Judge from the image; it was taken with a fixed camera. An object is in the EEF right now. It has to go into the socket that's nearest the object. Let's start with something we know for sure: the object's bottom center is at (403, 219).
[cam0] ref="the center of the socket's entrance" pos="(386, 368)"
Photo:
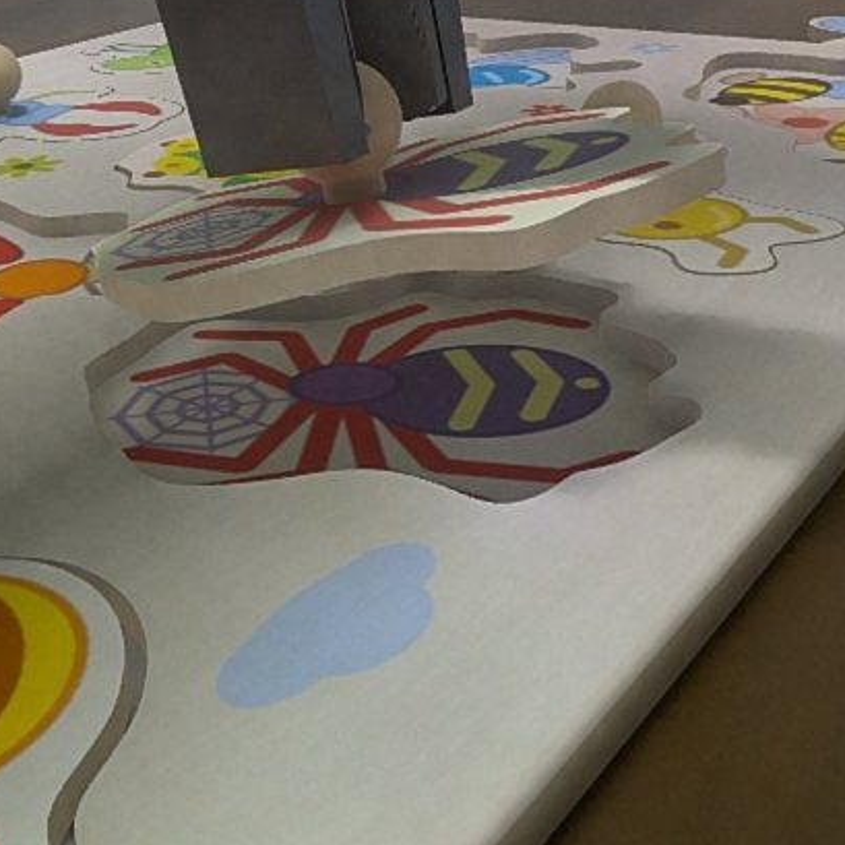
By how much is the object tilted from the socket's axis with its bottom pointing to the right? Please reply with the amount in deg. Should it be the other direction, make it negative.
9.5

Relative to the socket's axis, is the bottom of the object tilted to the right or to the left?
Right

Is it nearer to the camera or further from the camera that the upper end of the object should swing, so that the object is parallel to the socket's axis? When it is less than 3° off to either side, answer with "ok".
Nearer
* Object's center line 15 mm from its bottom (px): (371, 73)
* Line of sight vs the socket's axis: 65.5°
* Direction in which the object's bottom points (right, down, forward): [0.21, 0.93, 0.31]
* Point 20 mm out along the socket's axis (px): (377, 188)
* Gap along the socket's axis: 16.5 mm
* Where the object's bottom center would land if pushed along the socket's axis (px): (409, 366)
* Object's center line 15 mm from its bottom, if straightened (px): (396, 72)
